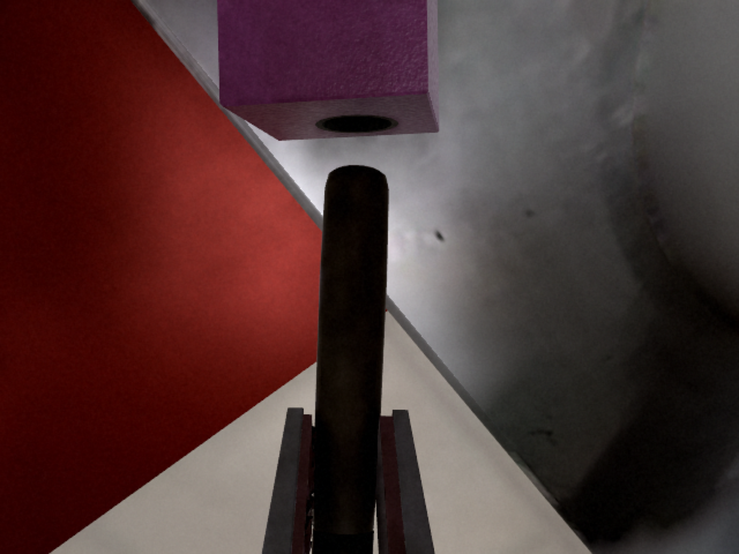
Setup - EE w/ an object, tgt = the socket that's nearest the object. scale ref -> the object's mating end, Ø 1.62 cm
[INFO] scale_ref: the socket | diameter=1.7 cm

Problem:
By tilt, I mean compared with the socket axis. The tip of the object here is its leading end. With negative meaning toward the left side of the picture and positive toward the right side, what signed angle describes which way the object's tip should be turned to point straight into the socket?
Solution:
-3°
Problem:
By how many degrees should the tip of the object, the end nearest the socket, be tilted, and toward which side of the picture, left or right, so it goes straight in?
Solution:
3° to the left
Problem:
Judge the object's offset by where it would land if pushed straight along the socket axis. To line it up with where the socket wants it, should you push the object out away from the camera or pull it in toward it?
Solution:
Pull in
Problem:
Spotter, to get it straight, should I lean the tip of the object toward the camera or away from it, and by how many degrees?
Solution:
Toward the camera, 11°
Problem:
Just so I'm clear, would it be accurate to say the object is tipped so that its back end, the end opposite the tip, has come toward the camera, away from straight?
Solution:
Yes
